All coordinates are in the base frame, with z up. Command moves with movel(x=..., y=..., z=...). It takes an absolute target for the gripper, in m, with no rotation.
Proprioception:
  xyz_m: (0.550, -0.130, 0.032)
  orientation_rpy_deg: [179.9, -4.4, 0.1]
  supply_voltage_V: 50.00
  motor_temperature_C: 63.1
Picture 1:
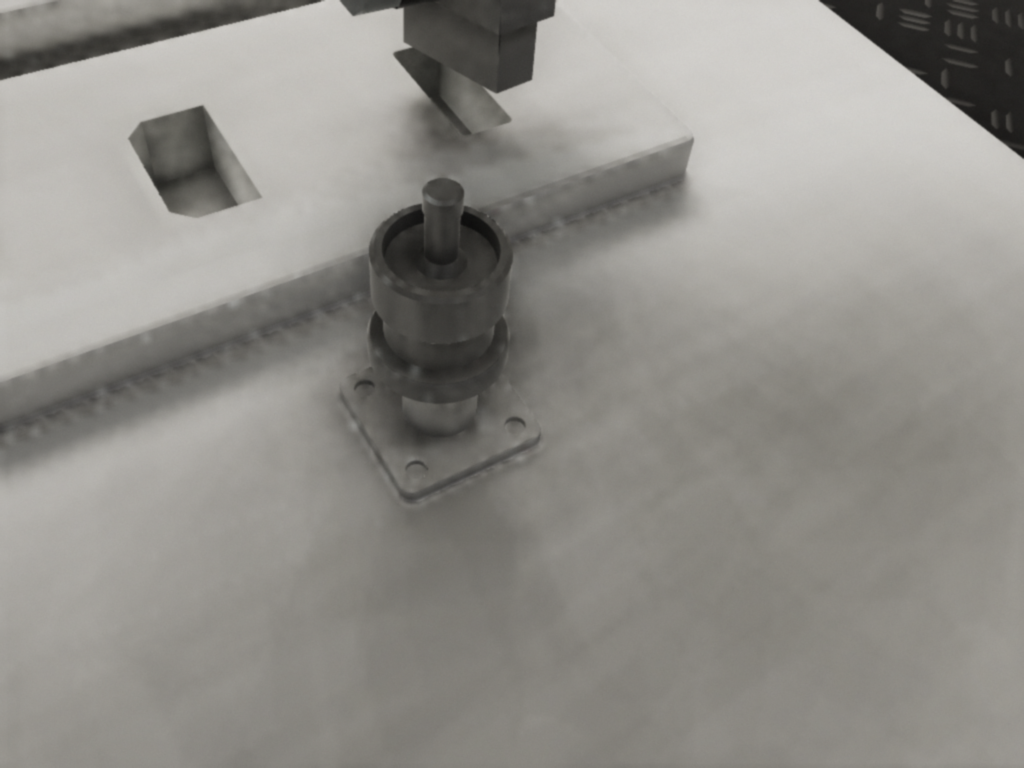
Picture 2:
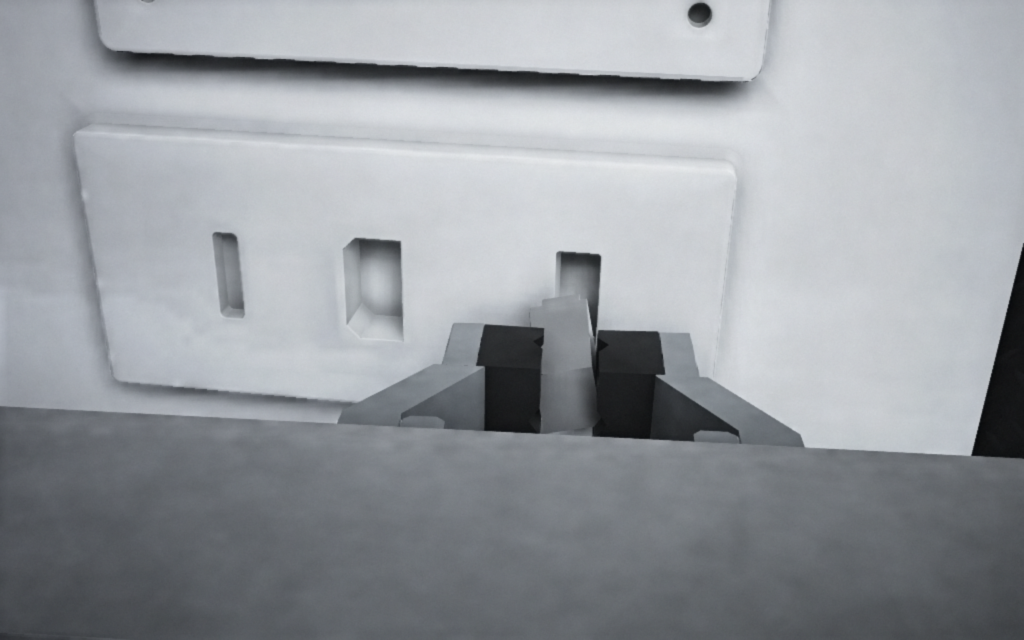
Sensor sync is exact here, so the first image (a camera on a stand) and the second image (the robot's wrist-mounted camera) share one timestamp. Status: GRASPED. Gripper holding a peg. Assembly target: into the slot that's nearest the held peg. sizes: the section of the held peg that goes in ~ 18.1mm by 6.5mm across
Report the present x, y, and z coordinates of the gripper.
(0.550, -0.130, 0.032)
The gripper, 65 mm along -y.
movel(x=0.550, y=-0.195, z=0.032)
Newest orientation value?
[179.9, -4.4, 0.1]
